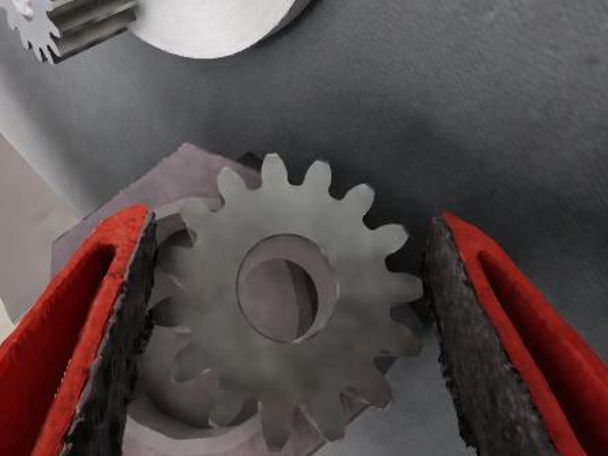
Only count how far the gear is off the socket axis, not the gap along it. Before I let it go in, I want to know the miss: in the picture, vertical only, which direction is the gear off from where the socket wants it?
Up

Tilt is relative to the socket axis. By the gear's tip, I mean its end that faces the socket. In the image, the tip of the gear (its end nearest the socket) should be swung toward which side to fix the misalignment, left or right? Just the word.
right

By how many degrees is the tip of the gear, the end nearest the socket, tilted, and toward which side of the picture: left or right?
12° to the left

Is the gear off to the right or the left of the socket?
It's off to the right.
